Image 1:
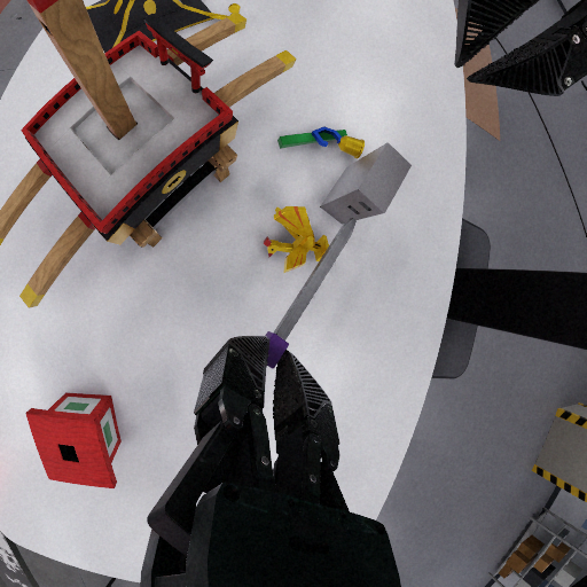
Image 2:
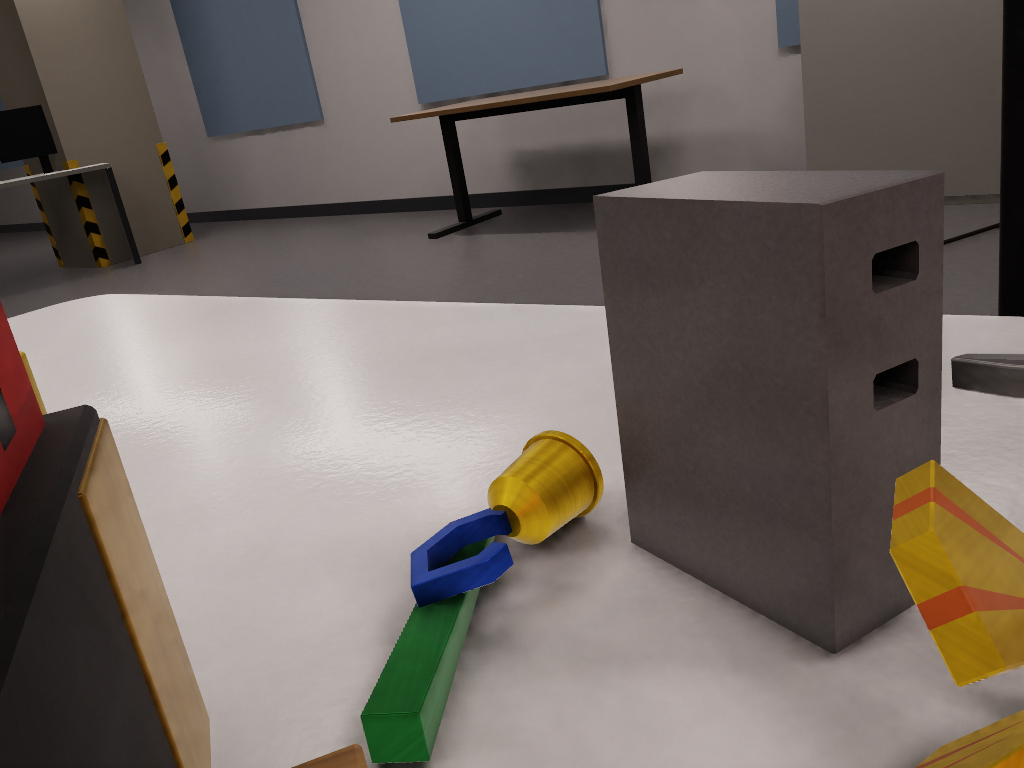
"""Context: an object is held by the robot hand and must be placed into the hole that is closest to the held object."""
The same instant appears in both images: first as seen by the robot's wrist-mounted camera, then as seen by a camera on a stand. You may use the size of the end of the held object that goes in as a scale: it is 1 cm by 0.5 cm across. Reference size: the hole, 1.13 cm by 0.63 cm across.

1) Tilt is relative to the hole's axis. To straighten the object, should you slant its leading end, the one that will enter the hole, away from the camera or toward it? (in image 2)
toward
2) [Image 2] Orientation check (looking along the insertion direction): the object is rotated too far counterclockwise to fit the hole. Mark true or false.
False
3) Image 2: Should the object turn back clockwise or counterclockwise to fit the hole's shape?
counterclockwise
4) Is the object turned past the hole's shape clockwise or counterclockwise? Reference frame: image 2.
clockwise
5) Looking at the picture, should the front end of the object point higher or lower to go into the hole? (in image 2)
higher
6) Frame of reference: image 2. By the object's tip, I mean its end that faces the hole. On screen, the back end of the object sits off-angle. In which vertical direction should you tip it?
Down
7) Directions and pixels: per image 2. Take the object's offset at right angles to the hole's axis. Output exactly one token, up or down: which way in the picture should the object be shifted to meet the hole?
down
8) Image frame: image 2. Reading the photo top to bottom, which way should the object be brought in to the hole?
Toward the bottom
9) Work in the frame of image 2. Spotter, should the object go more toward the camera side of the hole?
Yes
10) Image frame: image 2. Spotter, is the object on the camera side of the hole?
No
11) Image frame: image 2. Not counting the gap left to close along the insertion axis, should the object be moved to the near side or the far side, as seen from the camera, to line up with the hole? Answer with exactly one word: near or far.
near
